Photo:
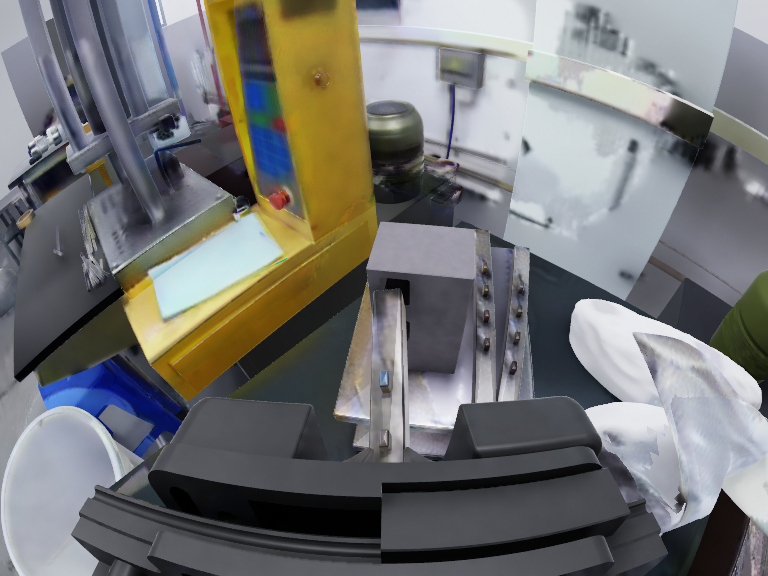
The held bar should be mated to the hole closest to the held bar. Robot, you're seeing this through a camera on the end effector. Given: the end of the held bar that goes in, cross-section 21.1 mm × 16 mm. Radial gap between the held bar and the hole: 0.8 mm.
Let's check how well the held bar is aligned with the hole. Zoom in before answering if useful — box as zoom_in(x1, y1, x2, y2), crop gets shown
zoom_in(270, 190, 480, 400)
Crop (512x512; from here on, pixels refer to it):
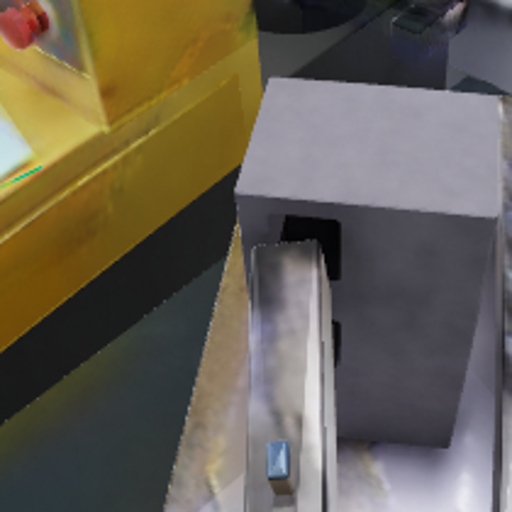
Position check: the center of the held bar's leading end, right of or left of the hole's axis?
Left
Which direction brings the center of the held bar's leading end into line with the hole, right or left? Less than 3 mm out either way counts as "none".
none
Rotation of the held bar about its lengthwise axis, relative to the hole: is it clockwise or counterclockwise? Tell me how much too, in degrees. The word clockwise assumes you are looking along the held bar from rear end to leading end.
Counterclockwise, 6.9°
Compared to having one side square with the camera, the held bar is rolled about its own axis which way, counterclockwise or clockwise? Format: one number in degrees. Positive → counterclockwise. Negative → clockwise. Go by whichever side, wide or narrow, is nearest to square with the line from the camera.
9.1
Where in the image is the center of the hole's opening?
[305, 248]
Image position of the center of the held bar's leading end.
[292, 268]
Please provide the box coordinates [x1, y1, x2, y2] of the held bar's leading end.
[250, 236, 330, 297]
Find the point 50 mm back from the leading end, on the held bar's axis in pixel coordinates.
[293, 457]
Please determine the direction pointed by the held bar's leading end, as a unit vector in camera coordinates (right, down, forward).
[0.00, -0.76, 0.64]
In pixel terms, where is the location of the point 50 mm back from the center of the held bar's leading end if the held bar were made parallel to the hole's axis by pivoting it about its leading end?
[251, 451]
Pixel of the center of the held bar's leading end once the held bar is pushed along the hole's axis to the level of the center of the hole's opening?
[296, 248]
